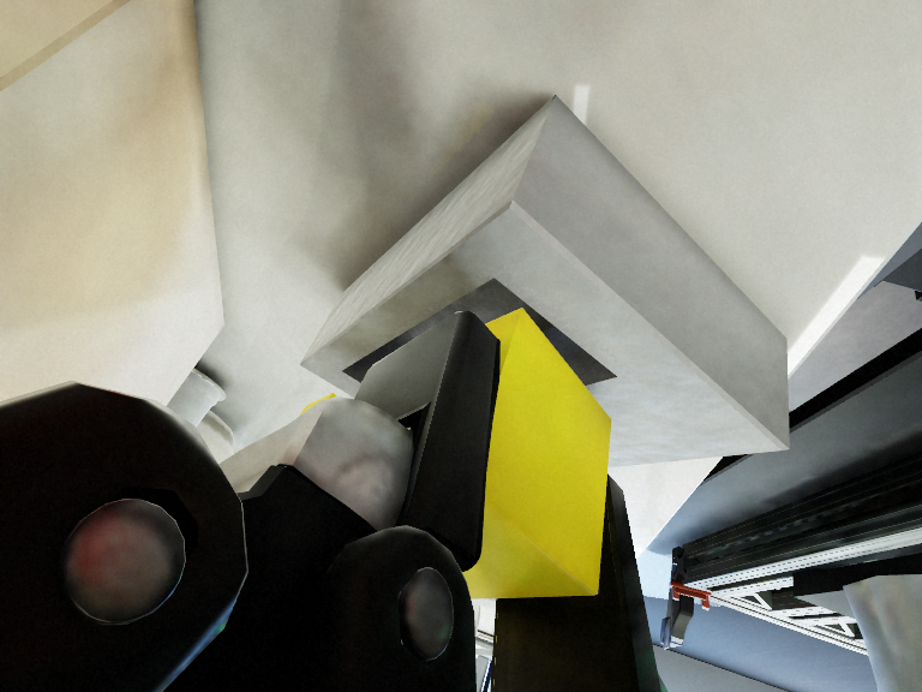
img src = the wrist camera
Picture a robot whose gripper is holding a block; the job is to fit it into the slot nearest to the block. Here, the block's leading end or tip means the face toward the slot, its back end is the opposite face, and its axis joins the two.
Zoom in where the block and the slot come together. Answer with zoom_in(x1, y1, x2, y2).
zoom_in(100, 80, 620, 600)
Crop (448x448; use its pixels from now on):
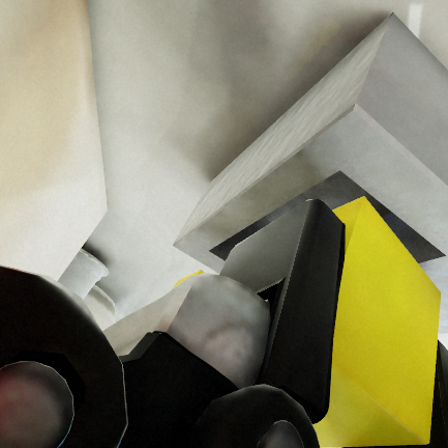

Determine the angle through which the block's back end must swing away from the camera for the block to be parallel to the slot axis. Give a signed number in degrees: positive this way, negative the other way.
14

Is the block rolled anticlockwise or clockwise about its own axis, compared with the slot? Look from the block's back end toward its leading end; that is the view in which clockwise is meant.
Clockwise

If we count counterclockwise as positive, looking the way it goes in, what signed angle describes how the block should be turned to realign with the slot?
9°

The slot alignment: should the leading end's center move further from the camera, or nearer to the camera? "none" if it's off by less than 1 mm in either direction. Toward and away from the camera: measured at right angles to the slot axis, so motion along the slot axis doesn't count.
none

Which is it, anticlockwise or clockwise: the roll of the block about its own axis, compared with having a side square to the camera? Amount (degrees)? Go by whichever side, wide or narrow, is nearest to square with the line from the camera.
35 deg clockwise

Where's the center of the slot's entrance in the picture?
(306, 252)

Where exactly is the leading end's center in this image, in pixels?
(294, 283)

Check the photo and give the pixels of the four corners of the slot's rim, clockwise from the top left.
(208, 250), (339, 169), (446, 255), (287, 299)

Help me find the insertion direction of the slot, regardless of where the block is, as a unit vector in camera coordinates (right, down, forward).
[0.32, -0.80, 0.51]

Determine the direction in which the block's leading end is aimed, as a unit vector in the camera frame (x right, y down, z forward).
[0.27, -0.66, 0.70]

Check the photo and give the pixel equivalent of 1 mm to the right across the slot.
4.0

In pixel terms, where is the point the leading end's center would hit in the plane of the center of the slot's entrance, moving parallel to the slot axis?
(306, 253)

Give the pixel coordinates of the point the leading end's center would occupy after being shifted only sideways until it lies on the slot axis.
(294, 282)
